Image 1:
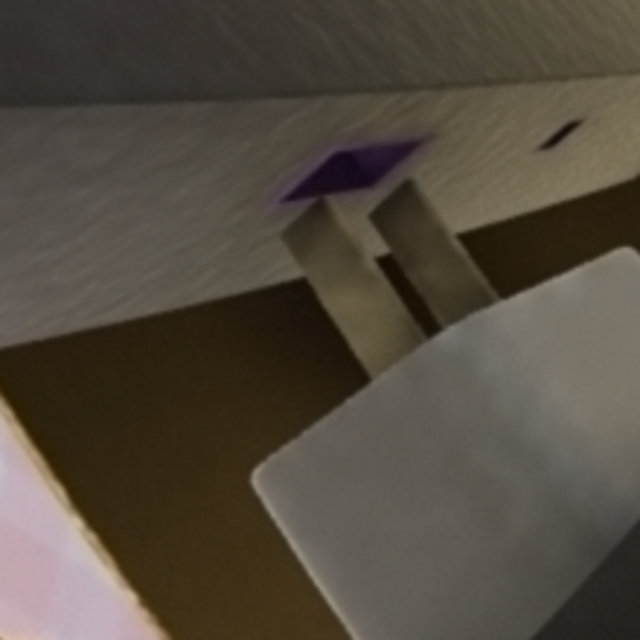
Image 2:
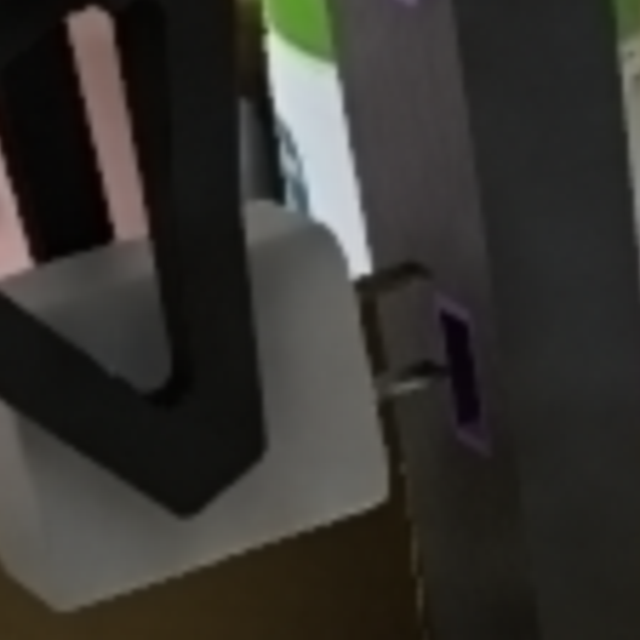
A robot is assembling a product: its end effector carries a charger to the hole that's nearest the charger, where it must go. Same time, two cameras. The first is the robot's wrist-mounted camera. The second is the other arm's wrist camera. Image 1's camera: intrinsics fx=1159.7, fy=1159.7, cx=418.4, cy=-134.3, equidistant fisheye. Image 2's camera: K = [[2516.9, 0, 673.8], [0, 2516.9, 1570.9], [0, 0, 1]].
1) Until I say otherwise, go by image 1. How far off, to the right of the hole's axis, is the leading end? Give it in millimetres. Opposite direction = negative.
-2

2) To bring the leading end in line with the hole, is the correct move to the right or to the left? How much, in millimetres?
Right, 2 mm
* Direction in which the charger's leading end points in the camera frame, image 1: [-0.55, -0.71, 0.44]
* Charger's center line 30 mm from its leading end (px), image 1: [549, 494]
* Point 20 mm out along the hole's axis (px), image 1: [471, 343]

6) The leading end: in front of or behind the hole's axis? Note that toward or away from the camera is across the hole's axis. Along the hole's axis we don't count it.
In front
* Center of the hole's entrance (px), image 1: [354, 170]
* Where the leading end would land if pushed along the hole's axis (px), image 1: [318, 158]
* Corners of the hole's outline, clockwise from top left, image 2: [439, 307], [468, 323], [486, 444], [457, 426]
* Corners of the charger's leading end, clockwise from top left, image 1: [276, 234], [320, 194], [415, 175], [373, 213]
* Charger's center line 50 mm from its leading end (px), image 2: [94, 427]
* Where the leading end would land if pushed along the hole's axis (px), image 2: [463, 308]

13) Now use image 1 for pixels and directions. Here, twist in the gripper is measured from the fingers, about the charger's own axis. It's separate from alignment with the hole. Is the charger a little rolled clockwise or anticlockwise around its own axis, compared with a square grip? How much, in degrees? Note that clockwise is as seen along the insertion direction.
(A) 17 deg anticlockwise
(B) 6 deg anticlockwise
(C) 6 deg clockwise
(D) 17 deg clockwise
B
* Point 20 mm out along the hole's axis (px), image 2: [336, 419]

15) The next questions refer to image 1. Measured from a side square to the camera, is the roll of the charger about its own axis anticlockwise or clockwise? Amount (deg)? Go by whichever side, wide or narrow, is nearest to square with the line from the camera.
Anticlockwise, 34 deg
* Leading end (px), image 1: [348, 204]
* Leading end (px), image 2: [431, 319]
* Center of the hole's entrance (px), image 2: [462, 376]
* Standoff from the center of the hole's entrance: 5 mm
